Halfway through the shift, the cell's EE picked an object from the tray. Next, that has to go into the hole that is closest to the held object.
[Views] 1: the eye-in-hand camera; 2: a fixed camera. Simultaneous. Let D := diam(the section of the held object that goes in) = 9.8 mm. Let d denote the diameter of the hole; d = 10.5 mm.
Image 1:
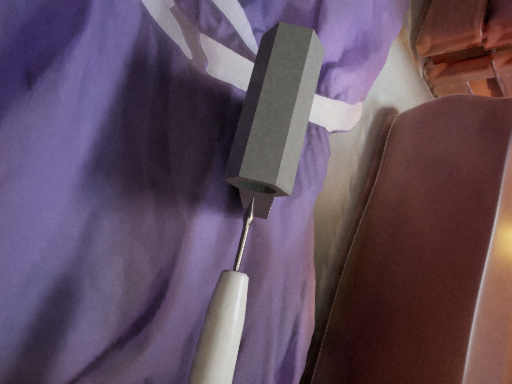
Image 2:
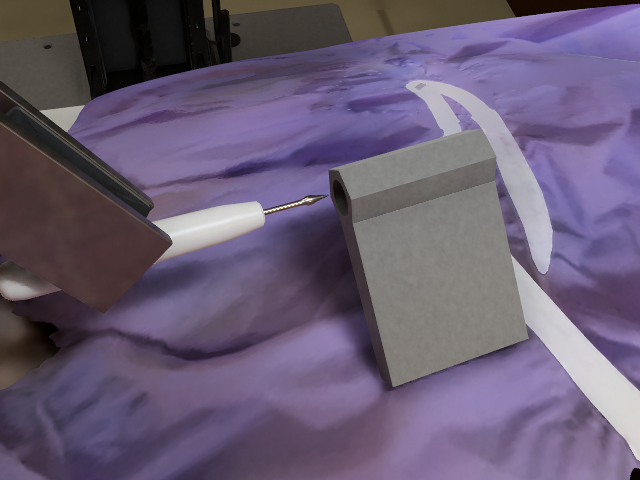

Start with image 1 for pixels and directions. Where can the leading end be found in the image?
[253, 197]
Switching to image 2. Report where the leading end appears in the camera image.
[328, 195]
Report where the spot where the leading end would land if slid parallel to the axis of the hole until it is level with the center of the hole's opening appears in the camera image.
[338, 192]
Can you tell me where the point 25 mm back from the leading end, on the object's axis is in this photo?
[241, 218]
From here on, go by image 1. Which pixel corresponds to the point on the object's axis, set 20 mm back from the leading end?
[235, 274]
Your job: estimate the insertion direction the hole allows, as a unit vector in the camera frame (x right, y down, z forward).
[0.24, -0.95, 0.20]
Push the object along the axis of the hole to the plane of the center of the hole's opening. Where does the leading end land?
[256, 186]
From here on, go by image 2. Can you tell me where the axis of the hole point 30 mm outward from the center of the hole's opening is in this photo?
[236, 228]
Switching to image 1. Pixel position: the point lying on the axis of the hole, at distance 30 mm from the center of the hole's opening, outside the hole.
[227, 301]
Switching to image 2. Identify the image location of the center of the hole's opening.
[340, 198]
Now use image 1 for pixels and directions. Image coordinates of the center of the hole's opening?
[256, 187]
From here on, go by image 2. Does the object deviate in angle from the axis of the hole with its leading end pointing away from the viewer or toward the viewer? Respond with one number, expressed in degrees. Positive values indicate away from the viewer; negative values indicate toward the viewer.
1
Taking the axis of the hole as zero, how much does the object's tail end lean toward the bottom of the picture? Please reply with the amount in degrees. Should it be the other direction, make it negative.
-1
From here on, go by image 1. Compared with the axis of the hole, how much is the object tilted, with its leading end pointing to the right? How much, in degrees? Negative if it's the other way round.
-1
